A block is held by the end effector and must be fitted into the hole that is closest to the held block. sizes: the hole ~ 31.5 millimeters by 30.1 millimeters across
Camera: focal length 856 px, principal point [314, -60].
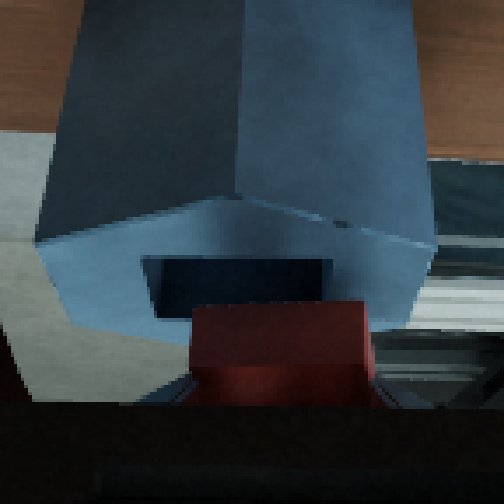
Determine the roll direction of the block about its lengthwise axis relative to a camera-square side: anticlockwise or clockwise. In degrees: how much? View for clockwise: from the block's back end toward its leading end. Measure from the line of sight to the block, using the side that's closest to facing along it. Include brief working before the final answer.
Across its leading end, its midline runs from [208, 335] to [369, 329]
Square to the camera, that would run from [207, 331] to [369, 333]
So it's rolled about 8° anticlockwise
So: Anticlockwise, 8°
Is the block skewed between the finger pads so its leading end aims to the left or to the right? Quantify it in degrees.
0°
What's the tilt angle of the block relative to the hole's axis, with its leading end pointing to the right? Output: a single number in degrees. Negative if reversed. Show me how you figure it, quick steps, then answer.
Leading end at [288, 332]
10 mm back along its center line: [287, 393]
If it were straight, that would be at [288, 394]
The difference has a component of 1.1 px to the left
At about 5.89 px/mm, that's 1.1 / 5.89 = 0.2 mm
Its back end leans asin(0.2 / 10) = 1° that way, so its leading end points to the right
So: +1
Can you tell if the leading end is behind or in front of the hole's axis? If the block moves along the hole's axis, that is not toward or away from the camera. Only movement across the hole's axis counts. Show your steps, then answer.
Leading end at [288, 332], hole at [238, 291]
Gap along the axis ≈ 4.9 mm
Pushed straight in, it lands at [288, 304]
Its miss has a component of 12.4 px away from the viewer
Scale that way ≈ 2.01 px/mm
Offset = 12.4 / 2.01 = 6.2 mm
So: Behind
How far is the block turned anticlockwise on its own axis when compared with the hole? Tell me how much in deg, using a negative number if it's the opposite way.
+9
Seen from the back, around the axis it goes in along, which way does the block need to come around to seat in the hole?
Clockwise
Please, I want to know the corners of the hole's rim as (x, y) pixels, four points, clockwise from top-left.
[139, 256], [333, 258], [323, 321], [156, 320]
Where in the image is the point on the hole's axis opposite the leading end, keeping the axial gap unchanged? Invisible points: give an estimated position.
[237, 320]
